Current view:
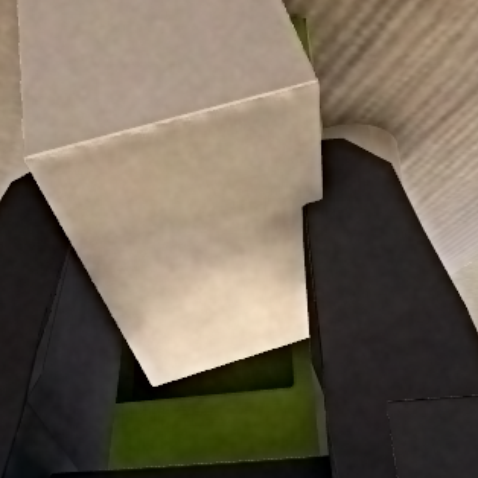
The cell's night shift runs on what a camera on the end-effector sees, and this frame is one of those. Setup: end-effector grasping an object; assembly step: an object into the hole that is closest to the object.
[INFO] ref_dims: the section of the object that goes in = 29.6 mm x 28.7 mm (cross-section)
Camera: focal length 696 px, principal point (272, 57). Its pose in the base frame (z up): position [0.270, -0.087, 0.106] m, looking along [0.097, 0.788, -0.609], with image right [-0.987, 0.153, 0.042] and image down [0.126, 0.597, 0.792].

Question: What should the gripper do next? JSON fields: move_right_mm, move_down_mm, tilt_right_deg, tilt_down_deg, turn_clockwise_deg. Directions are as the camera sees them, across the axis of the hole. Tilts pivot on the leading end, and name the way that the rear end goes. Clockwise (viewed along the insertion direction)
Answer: {"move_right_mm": -5.2, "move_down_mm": 1.6, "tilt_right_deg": -5, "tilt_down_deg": 7, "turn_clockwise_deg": 14}
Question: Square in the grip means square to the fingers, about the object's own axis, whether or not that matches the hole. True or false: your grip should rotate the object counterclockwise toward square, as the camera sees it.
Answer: False
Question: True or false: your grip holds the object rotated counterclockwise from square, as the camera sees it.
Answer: True
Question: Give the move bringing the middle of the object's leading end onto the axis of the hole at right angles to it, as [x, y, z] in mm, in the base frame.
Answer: [5.2, 0.0, 1.4]
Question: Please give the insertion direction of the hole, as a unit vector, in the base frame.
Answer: [0.00, 1.00, 0.00]
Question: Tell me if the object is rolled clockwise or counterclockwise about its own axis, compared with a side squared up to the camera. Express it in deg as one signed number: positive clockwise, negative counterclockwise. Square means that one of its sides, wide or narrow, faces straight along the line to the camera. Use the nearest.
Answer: 1.0
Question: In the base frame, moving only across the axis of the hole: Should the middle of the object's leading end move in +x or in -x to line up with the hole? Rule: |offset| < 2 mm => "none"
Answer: +x
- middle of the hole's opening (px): (199, 301)
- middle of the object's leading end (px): (222, 282)
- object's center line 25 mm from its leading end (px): (202, 206)
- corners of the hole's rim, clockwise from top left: (119, 229), (282, 210), (294, 387), (104, 404)
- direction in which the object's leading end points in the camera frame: [0.07, 0.69, 0.72]
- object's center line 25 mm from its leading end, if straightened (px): (187, 224)
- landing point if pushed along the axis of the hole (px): (227, 290)
